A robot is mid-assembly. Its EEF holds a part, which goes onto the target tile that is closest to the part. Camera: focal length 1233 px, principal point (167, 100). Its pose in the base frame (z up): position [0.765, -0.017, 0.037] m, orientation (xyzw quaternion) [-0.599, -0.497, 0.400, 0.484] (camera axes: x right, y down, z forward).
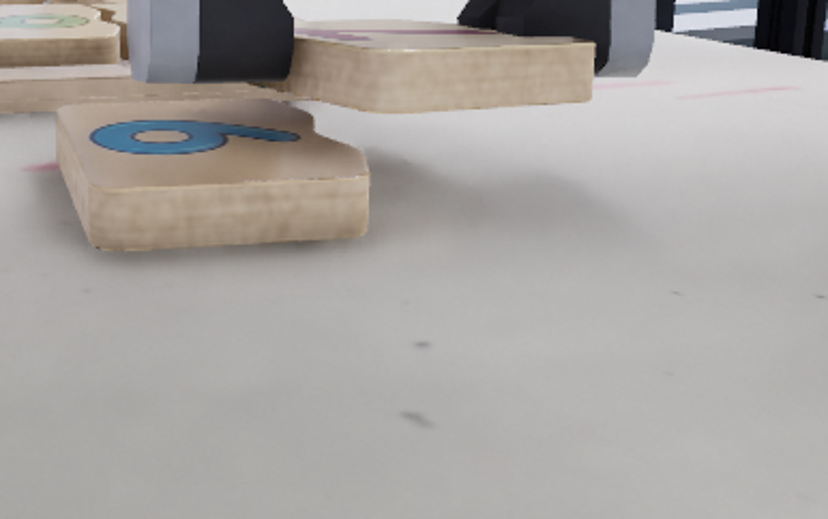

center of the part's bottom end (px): (394, 86)
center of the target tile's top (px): (204, 135)
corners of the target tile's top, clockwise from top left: (51, 104), (287, 95), (396, 175), (90, 190)
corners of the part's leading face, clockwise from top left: (203, 74), (405, 65), (617, 100), (379, 116)
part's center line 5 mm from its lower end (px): (395, 39)
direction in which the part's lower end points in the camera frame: [-0.01, 0.99, 0.13]
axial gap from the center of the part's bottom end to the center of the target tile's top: 4.2 mm
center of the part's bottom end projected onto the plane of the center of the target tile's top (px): (392, 124)
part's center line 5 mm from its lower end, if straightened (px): (396, 40)
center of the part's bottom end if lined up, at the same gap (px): (204, 96)
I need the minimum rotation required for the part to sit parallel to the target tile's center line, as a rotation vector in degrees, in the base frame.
[1, 4, 0]
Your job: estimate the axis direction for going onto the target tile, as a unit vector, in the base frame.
[0.00, 0.00, -1.00]
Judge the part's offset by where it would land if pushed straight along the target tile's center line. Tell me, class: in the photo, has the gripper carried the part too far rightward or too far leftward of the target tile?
It has carried it too far rightward.
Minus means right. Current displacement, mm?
-19.8 mm
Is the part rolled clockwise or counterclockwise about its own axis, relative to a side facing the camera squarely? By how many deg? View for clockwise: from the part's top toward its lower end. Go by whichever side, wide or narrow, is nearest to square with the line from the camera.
counterclockwise, 35°
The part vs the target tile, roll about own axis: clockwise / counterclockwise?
counterclockwise
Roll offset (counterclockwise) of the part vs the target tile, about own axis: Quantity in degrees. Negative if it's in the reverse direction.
14
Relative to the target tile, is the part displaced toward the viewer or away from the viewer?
Away from the viewer
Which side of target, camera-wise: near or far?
Far.
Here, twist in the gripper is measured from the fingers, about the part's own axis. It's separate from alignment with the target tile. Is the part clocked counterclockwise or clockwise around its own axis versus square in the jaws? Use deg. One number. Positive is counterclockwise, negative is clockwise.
16
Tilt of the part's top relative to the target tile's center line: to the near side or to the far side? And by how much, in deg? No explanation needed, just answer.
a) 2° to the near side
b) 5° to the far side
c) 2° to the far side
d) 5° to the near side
b
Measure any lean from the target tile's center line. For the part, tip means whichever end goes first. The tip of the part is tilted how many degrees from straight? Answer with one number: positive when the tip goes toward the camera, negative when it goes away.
+5°
